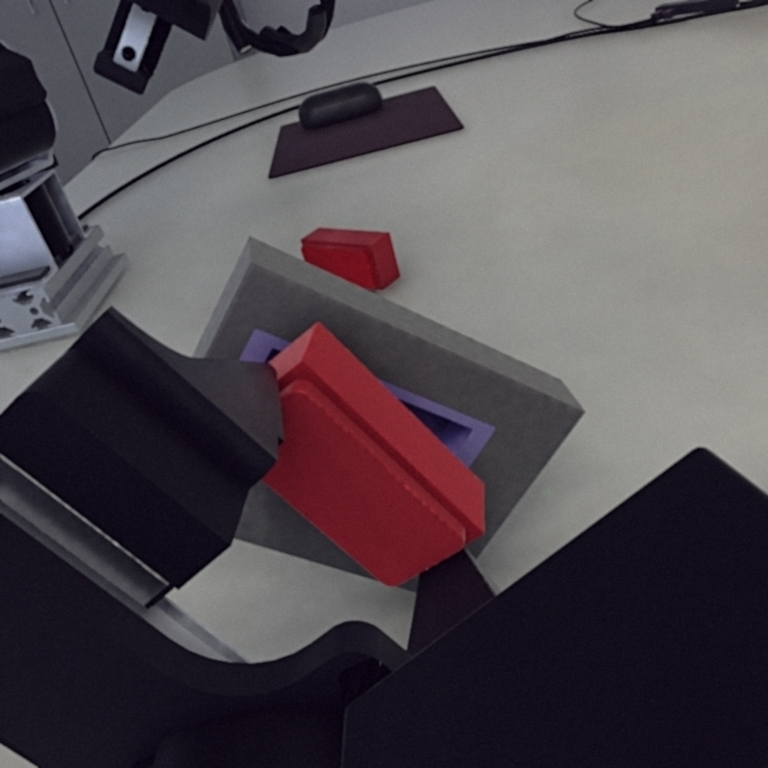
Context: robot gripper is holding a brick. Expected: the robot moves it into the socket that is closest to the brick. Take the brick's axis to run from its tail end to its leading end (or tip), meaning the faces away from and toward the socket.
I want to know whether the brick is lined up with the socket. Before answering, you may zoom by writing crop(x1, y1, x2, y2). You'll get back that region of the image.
crop(200, 170, 610, 580)
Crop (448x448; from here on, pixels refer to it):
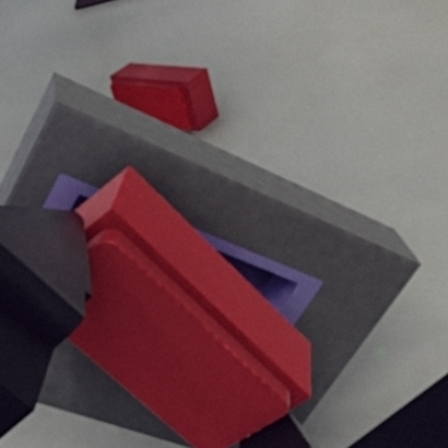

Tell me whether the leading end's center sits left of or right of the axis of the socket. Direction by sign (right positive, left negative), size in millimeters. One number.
2.7

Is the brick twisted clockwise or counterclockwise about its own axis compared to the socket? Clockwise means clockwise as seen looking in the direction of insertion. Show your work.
Across its leading end, its midline runs from (82, 204) to (262, 373)
Matched to the socket, that would run from (58, 231) to (288, 351)
So it's rolled about 18° clockwise
Final answer: clockwise

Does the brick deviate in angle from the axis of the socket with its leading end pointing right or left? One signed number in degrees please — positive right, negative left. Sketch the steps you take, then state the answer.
Leading end at (176, 293)
20 mm back along its center line: (164, 346)
If it were straight, that would be at (189, 343)
The difference has a component of 25.3 px left
At about 4.54 px/mm, that's 25.3 / 4.54 = 5.6 mm
Its tail end leans asin(5.6 / 20) = 16° that way, so its leading end points right
Final answer: 16

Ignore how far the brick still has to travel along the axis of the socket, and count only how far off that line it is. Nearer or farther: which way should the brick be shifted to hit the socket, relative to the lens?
Farther

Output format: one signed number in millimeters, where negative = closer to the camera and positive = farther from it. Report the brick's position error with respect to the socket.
-7.9

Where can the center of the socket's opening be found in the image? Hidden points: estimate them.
(165, 290)

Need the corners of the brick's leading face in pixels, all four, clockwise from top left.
(37, 240), (129, 164), (311, 343), (216, 401)

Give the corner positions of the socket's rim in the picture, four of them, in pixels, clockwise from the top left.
(78, 193), (298, 283), (238, 372), (23, 298)

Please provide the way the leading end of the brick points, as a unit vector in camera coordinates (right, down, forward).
[0.11, -0.52, 0.85]

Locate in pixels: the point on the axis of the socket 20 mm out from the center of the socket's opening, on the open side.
(175, 336)

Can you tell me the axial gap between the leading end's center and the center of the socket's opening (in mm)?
14.0

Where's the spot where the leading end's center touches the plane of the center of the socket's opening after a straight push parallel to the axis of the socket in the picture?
(169, 263)
